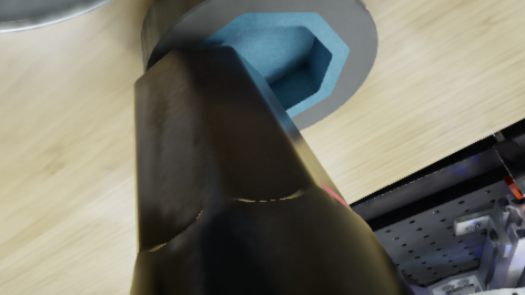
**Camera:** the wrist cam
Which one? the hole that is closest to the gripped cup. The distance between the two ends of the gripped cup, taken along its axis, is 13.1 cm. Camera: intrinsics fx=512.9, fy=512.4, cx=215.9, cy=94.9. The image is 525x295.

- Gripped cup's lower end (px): (197, 98)
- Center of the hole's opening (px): (263, 76)
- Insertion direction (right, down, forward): [-0.16, -0.75, 0.64]
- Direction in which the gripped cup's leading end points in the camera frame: [-0.23, -0.62, 0.75]
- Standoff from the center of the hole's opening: 6.8 mm
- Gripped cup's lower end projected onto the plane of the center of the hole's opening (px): (194, 85)

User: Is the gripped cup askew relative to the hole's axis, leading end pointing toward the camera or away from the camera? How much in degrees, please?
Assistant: Away, 9°

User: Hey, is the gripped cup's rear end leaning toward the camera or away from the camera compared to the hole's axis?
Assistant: Toward
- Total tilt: 11°
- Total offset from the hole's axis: 27.9 mm
